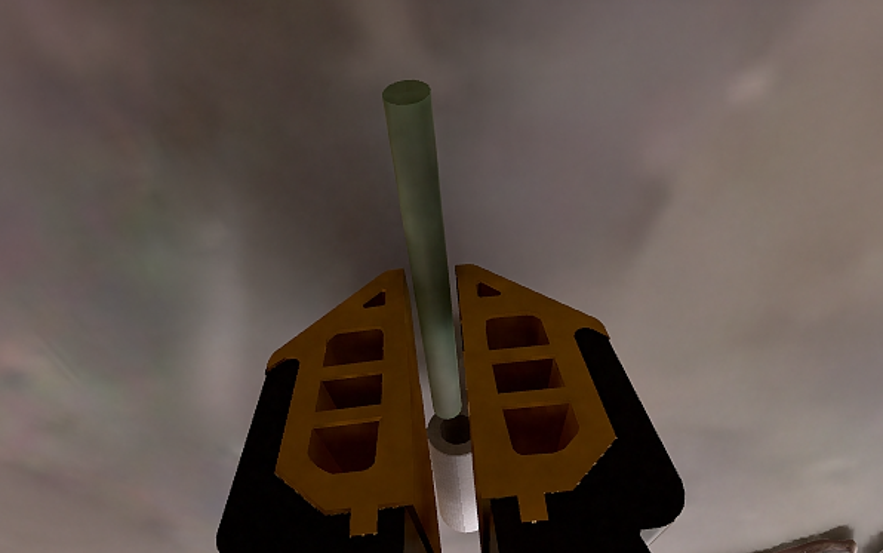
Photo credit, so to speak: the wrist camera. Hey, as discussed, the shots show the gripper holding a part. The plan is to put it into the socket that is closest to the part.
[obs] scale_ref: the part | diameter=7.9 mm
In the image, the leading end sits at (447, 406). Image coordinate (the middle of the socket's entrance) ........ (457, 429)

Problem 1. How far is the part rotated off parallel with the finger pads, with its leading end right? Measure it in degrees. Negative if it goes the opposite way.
0
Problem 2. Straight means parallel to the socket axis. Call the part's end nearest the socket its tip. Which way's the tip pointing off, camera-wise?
Away from the camera.
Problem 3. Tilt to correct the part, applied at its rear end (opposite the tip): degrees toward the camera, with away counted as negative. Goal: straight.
-6°
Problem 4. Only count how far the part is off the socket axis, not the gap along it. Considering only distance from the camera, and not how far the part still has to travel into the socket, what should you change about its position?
Move it closer to the camera
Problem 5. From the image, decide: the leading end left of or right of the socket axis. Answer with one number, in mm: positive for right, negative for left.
-2
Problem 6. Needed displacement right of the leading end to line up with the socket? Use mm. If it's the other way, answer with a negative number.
+2
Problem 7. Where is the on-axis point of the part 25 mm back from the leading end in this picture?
(440, 353)
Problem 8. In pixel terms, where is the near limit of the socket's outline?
(459, 444)
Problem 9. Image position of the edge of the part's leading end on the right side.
(461, 404)
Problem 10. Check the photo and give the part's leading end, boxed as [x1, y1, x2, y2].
[433, 394, 461, 419]
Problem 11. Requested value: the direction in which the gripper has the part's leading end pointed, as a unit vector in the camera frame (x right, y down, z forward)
[0.09, 0.67, 0.74]
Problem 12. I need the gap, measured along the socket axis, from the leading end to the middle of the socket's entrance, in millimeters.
9
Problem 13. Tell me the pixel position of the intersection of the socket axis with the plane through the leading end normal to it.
(455, 410)
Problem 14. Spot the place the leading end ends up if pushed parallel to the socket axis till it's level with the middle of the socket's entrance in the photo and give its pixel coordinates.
(449, 425)
